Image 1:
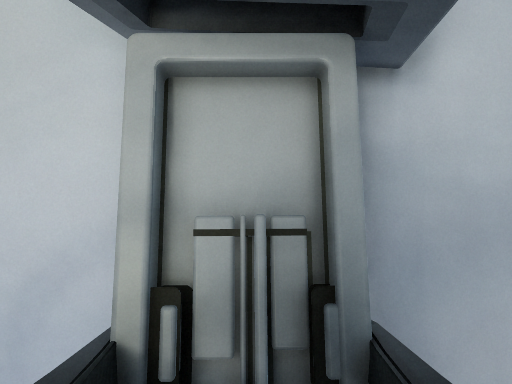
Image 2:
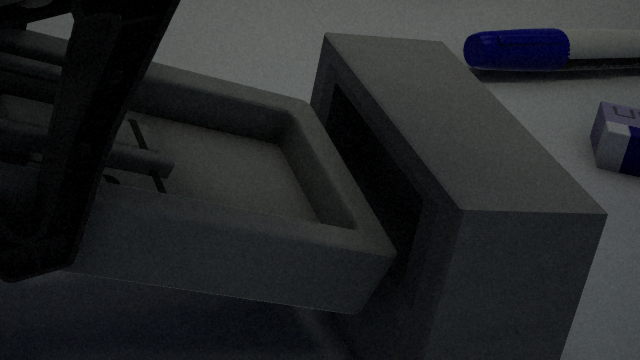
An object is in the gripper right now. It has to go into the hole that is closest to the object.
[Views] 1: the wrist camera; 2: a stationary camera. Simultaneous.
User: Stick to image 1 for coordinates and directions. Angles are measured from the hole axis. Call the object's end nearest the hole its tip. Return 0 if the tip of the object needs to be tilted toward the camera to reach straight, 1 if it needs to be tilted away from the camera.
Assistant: 0

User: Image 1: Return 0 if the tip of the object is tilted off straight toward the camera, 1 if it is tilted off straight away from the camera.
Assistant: 1

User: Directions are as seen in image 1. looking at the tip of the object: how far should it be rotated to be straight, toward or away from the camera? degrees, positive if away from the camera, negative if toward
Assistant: -15°

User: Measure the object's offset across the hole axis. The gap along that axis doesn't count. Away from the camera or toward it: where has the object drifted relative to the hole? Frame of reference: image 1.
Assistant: Away from it

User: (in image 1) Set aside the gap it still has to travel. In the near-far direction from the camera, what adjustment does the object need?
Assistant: Move it nearer the camera.

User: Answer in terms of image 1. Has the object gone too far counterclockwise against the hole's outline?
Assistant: No

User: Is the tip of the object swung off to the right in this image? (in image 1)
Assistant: No.

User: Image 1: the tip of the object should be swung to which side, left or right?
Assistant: right

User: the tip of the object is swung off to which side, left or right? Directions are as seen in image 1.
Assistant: left
